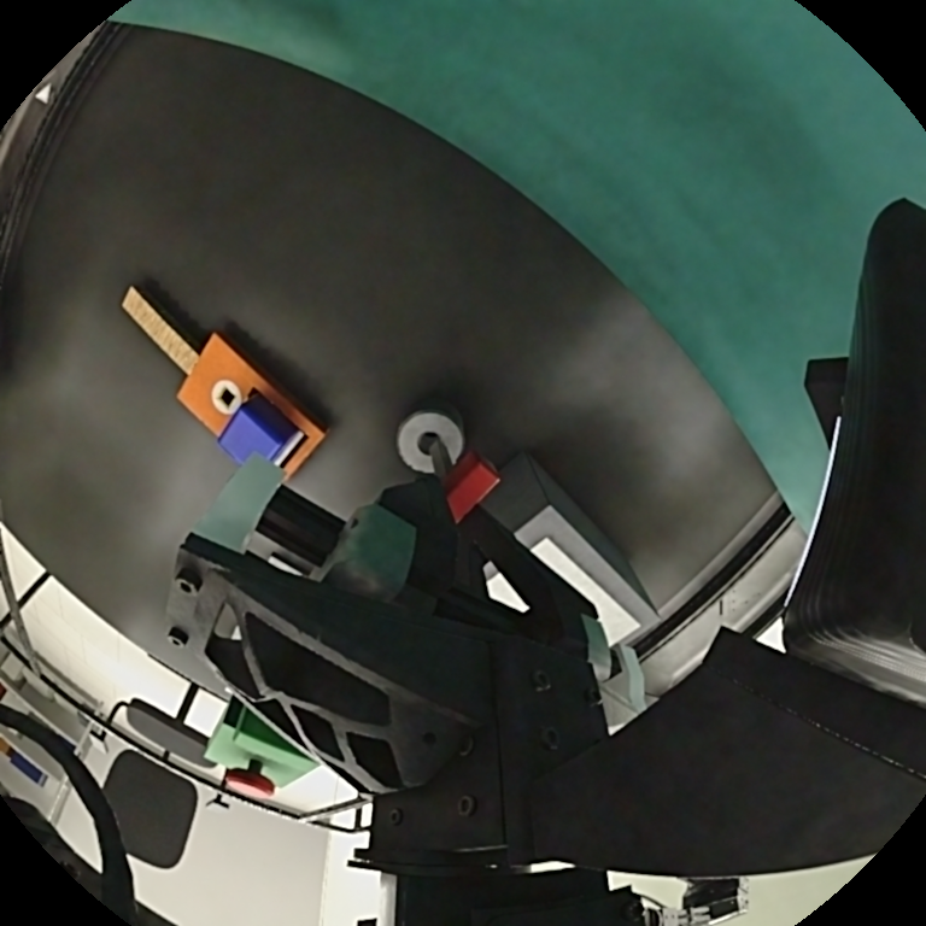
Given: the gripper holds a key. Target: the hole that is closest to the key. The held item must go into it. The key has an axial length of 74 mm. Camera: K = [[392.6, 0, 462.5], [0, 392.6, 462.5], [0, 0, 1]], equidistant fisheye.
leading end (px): x=437, y=447
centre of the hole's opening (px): x=430, y=443
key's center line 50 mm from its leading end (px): x=447, y=483
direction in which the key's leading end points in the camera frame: [-0.15, -0.38, 0.91]
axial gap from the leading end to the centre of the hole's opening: 16 mm
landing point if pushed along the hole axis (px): x=438, y=438
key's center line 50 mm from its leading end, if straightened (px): x=436, y=487
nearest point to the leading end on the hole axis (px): x=429, y=453
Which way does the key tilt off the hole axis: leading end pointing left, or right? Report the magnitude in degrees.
left, 6 degrees
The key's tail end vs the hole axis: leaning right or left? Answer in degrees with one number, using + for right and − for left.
6
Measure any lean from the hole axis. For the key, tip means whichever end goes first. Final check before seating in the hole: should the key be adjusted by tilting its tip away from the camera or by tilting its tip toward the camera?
It should be adjusted by tilting its tip 3° toward the camera.
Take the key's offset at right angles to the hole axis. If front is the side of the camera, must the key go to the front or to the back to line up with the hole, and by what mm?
To the back, 4 mm.
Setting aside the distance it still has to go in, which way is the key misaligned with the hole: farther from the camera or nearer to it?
Nearer
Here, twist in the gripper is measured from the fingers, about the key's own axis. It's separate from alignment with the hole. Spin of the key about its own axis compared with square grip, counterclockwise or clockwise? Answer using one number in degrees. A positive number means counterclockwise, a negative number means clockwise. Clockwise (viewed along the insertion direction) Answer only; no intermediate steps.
-6
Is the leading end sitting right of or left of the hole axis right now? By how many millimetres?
right, 5 mm
